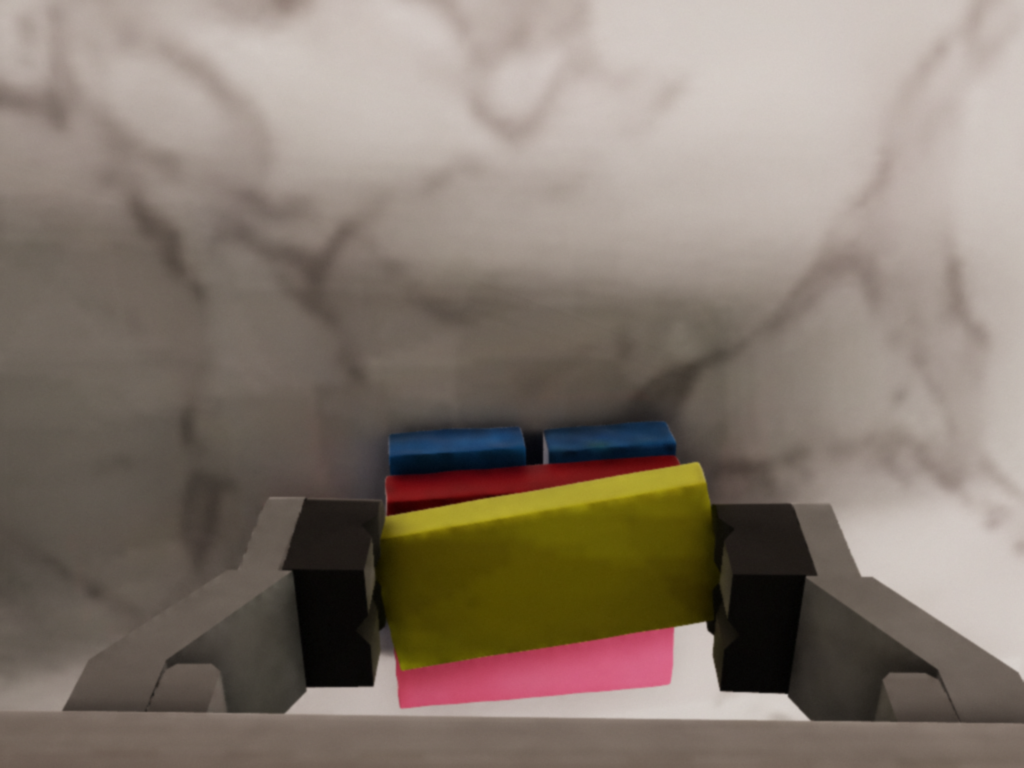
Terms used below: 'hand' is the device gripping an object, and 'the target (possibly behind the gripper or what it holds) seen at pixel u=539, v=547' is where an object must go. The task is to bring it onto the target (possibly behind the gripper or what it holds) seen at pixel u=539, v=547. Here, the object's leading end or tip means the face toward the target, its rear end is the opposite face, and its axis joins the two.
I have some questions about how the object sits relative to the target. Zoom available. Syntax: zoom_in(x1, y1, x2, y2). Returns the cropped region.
zoom_in(200, 218, 750, 768)
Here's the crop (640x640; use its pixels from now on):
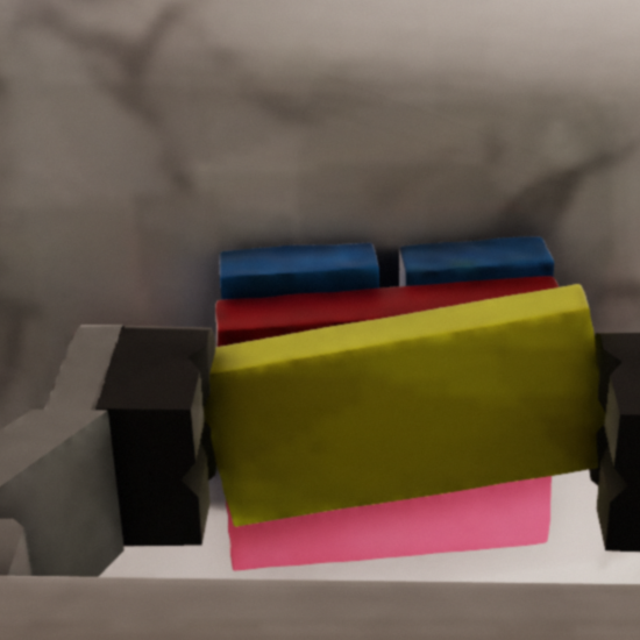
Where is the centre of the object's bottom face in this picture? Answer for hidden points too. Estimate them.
[405, 392]
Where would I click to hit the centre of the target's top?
[394, 383]
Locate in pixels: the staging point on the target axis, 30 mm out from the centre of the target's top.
[432, 553]
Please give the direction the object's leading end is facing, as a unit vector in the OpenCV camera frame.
[0.02, -0.33, 0.94]
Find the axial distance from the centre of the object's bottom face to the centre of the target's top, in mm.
12 mm
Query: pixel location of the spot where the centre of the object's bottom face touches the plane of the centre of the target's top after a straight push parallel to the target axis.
[391, 333]
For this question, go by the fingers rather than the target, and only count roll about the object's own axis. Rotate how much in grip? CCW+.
-11°
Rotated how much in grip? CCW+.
+11°
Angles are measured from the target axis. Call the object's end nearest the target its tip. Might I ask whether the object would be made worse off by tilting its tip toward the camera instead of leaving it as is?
No
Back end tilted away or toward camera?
toward
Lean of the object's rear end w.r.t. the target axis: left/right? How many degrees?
left, 6°
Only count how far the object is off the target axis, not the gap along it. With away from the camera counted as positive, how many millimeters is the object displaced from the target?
-7 mm
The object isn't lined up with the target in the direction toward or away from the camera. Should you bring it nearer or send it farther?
Farther
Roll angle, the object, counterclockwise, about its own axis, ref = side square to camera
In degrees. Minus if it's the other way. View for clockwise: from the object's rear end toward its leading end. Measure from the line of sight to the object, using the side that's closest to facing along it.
10
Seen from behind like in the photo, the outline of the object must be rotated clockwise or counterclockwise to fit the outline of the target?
clockwise
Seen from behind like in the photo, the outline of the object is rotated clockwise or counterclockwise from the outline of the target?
counterclockwise
